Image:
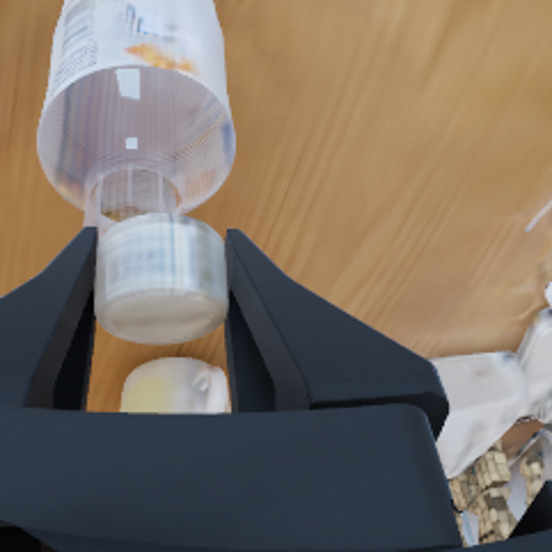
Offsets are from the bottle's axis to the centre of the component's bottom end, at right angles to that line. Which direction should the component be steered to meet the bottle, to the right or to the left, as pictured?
It should be steered to the left.

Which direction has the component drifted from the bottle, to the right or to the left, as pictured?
It has drifted to the right.

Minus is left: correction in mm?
-7.3 mm

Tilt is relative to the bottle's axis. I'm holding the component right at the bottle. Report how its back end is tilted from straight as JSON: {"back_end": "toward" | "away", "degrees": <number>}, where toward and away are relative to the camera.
{"back_end": "away", "degrees": 12.0}

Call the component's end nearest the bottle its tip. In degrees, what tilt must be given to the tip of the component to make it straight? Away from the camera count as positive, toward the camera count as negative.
+12.0°

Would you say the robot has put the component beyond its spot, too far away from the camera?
No

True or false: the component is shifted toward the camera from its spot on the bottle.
True

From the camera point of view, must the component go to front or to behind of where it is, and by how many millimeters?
To behind, 12.8 mm
